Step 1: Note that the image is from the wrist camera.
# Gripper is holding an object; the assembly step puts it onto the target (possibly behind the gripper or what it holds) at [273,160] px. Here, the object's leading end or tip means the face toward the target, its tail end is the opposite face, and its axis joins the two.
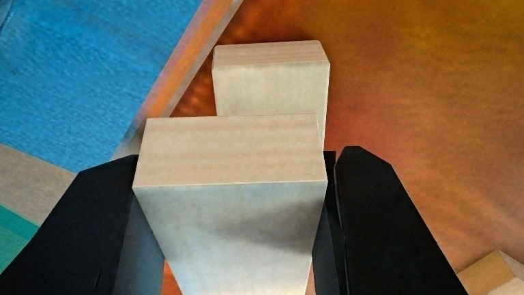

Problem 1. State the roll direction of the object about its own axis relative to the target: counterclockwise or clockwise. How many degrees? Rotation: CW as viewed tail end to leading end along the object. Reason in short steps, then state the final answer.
Across its leading end, its midline runs from (177, 209) to (304, 205)
Matched to the target, that would run from (177, 209) to (304, 204)
So it's rolled about 1° clockwise
=> 1° clockwise

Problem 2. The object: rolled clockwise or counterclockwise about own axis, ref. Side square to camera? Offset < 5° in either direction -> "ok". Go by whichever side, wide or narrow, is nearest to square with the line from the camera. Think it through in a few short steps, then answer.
Across its leading end, its midline runs from (177, 209) to (304, 205)
Square to the camera, that would run from (177, 207) to (304, 207)
So it's rolled about 3° counterclockwise
=> ok

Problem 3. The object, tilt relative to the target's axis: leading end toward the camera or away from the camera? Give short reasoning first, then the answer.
If it were straight, the object would be seen about 46° from end-on
It's seen about 59° from end-on
Its tail end leans 59 - 46 = 13° away from the camera, so its leading end points toward the camera
=> Toward

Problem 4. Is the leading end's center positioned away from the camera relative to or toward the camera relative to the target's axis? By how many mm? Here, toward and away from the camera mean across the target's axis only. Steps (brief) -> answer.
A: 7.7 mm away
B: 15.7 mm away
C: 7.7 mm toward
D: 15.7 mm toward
Leading end at (241, 207), target at (273, 160)
Gap along the axis ≈ 25.5 mm
Pushed straight on, it lands at (239, 142)
Its miss has a component of 21.1 px toward the camera
Scale that way ≈ 2.75 px/mm
Offset = 21.1 / 2.75 = 7.7 mm
=> C

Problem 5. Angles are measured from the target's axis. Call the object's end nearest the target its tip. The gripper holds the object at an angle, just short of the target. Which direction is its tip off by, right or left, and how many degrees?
Right, 2 degrees

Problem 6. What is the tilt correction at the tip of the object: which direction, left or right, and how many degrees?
Left, 2°
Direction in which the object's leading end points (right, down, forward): [-0.03, -0.77, 0.64]
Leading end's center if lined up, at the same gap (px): (281, 226)
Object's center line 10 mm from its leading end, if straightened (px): (241, 241)
